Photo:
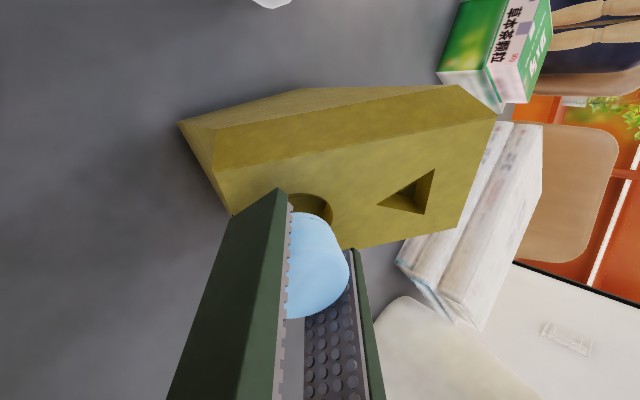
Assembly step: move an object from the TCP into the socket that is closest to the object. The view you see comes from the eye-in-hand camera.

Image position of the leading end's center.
(292, 247)
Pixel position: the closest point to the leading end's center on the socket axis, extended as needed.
(301, 254)
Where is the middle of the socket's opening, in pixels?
(295, 221)
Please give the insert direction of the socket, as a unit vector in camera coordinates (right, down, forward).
[-0.20, -0.68, 0.71]
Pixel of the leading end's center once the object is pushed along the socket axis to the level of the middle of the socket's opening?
(286, 214)
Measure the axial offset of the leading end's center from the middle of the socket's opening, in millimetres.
16.9 mm
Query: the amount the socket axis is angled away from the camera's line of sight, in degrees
48.1°
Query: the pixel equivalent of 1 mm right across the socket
2.4
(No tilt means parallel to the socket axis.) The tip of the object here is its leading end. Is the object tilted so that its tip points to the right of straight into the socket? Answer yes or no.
no
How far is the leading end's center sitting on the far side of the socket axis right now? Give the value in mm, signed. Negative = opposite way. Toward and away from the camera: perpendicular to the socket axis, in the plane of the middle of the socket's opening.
-5.3
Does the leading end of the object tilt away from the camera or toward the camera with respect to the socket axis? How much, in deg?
away, 10.6°
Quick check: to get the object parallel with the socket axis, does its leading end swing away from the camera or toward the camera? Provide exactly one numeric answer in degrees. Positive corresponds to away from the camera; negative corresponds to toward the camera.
-10.6
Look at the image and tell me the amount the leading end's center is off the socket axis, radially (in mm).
6.1 mm
